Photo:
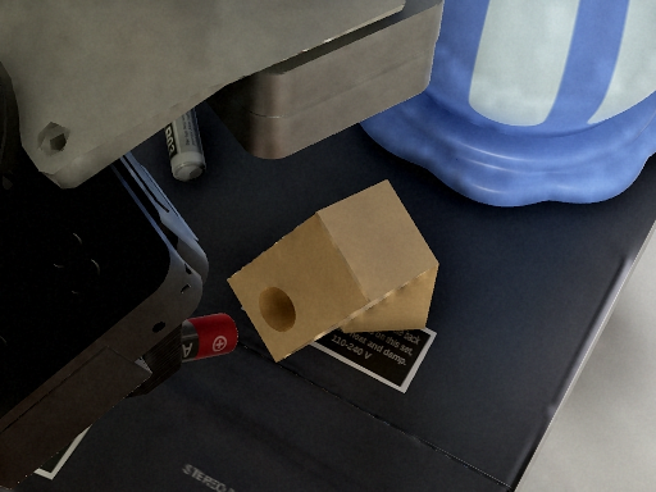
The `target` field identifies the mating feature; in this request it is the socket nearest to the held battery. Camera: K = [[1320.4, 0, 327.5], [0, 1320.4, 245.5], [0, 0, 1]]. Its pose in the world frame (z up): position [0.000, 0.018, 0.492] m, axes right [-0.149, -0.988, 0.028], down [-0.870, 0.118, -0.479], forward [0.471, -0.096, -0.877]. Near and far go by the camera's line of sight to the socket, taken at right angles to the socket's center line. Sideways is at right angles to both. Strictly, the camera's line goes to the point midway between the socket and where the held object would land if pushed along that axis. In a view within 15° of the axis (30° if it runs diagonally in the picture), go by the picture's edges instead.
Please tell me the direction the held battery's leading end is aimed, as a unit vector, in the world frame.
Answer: [0.30, -0.79, -0.53]
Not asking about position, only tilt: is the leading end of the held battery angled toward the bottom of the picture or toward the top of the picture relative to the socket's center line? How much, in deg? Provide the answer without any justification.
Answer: down, 13°
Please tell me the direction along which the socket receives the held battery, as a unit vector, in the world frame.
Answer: [0.51, -0.72, -0.47]
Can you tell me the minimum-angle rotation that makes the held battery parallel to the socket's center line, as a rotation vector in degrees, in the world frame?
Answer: [-1, -8, 11]
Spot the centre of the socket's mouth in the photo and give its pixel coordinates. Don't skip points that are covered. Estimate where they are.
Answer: (277, 309)
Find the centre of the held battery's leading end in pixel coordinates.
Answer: (229, 332)
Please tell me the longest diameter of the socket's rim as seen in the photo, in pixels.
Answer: 48 px
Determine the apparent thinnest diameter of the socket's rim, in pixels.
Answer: 33 px
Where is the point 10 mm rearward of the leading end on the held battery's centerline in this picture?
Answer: (198, 338)
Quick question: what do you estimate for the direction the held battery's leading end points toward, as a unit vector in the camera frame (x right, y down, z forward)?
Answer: [0.72, -0.10, 0.68]
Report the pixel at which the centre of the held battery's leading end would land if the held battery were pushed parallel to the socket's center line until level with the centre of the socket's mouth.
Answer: (277, 307)
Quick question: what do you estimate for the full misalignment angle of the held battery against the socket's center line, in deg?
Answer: 13°
